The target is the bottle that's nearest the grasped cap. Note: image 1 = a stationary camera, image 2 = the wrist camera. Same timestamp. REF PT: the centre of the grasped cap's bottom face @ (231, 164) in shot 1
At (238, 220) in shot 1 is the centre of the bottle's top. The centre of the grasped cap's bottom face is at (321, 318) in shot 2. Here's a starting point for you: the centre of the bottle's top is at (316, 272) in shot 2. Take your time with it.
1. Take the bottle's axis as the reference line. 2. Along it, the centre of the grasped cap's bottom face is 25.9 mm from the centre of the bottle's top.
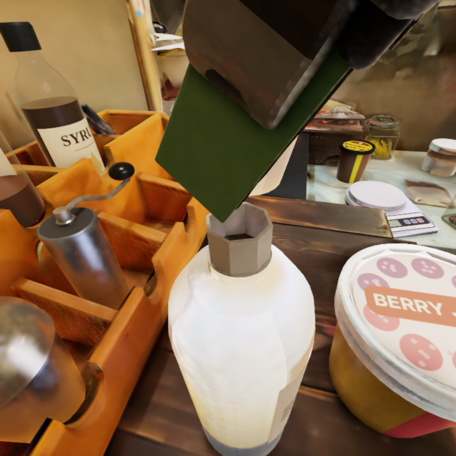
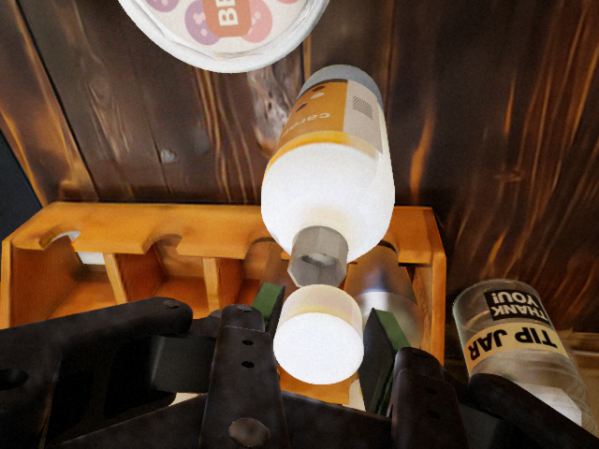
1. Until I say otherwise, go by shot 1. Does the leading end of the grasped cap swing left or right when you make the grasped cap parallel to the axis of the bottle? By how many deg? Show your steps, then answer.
Leading end at (231, 164)
10 mm back along its center line: (238, 135)
If it were straight, that would be at (230, 133)
The difference has a component of 7.5 px right
At about 3.37 px/mm, that's 7.5 / 3.37 = 2.2 mm
Its back end leans asin(2.2 / 10) = 13° that way, so its leading end points left
So: Right, 13 degrees

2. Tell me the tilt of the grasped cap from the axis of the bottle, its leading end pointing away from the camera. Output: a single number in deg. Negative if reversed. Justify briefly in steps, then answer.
If it were straight, the grasped cap would be seen about 65° from end-on
It's seen about 61° from end-on
Its back end leans 65 - 61 = 4° towards the camera, so its leading end points away from the camera
So: 4

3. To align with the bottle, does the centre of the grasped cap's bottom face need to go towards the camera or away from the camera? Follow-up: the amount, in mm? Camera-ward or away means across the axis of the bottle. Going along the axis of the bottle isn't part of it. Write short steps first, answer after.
Shot 1: leading end at (231, 164), bottle at (238, 220)
Shot 2: leading end at (321, 318), bottle at (316, 272)
Let g be the gap along the axis, d the offset away from shot 1's camera, and s the offset to the right in shot 1
s ≈ -1.7 mm
In shot 1 it looks 18.1 mm out along the axis: 0.79 g + 0.61 d + 0.01 s = 18.1
In shot 2 it looks 4.4 mm across the axis (right is positive): -0.93 d - 0.36 s = 4.4
Solving: g = 26.1 mm, d = -4.1 mm
So: Away, 4.1 mm

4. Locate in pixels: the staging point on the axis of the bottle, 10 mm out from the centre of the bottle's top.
(237, 199)

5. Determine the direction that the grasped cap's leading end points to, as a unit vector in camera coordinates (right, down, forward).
[-0.18, 0.71, 0.68]

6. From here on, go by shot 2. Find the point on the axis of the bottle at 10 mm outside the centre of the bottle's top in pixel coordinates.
(314, 288)

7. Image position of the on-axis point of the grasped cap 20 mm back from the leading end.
(317, 353)

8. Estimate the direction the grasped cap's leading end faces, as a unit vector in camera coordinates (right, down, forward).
[0.12, -0.39, 0.91]

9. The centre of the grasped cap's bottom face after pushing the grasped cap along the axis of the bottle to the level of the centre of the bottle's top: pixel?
(325, 274)

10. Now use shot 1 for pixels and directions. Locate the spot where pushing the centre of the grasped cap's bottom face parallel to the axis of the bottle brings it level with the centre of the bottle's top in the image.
(234, 227)
